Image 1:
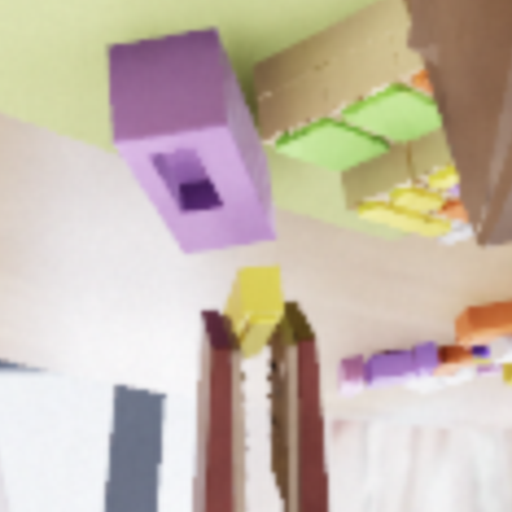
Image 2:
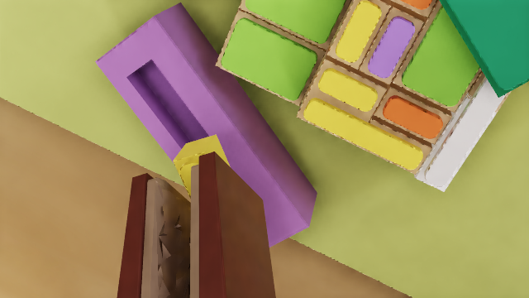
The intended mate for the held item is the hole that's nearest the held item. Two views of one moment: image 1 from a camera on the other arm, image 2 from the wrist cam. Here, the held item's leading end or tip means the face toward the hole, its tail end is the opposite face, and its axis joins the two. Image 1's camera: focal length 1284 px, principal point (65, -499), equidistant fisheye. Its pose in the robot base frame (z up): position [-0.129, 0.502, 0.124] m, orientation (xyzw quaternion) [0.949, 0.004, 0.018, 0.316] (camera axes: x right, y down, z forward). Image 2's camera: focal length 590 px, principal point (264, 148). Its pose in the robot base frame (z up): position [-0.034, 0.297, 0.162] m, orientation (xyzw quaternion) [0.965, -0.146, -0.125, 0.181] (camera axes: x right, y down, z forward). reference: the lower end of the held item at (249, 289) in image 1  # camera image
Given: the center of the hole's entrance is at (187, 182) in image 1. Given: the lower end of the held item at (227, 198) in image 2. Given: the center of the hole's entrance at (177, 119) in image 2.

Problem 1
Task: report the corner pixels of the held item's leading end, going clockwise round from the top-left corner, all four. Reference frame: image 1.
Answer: (238, 268), (279, 264), (259, 308), (222, 311)
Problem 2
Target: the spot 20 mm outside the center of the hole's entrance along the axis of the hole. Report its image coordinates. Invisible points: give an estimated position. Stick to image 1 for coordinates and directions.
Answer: (196, 276)
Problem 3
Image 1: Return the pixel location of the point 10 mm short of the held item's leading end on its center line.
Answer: (254, 335)
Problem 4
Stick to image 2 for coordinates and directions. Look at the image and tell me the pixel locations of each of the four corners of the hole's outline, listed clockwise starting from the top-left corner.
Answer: (126, 77), (151, 58), (228, 161), (202, 176)
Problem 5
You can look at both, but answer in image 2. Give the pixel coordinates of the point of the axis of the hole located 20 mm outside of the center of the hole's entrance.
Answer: (149, 149)
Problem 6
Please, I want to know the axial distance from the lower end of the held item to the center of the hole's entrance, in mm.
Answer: 18.1 mm
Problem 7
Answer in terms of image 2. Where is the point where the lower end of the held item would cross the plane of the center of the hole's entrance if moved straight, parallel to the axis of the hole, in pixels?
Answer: (244, 166)
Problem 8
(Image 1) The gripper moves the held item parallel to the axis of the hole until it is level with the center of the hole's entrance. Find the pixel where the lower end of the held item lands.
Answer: (240, 210)
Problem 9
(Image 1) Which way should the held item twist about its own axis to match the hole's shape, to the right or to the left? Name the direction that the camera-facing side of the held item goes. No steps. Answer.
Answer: left
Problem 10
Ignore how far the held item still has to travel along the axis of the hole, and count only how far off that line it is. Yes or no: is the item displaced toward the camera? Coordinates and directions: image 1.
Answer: No
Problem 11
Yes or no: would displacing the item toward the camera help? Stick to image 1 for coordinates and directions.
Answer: Yes
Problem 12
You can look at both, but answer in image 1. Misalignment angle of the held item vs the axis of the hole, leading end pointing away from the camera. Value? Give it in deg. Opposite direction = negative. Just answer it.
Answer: -1
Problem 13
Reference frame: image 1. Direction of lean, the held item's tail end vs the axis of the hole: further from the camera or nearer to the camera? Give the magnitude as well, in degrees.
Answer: further, 1°
